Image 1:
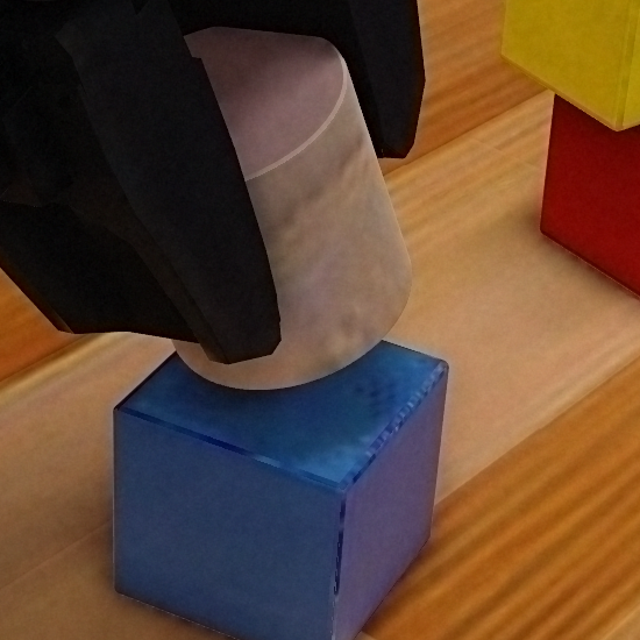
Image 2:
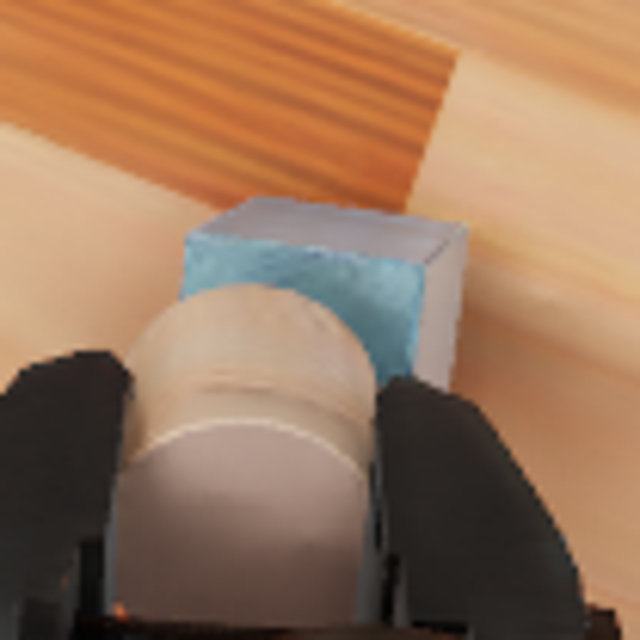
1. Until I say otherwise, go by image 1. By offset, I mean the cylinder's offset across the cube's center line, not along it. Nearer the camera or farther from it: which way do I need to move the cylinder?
Nearer the camera.

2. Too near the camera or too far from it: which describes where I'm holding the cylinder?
Too far from it.

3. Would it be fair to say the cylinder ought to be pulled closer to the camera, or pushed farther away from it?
pulled

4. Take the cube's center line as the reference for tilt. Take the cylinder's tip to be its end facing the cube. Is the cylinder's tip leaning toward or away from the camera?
It's leaning away from the camera.

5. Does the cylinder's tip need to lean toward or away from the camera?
It needs to lean toward the camera.

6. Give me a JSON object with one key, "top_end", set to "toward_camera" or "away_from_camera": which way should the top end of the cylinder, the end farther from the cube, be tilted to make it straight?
{"top_end": "away_from_camera"}

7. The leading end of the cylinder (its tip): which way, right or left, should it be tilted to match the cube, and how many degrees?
Left, 17.5°

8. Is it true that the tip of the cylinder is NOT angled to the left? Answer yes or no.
yes
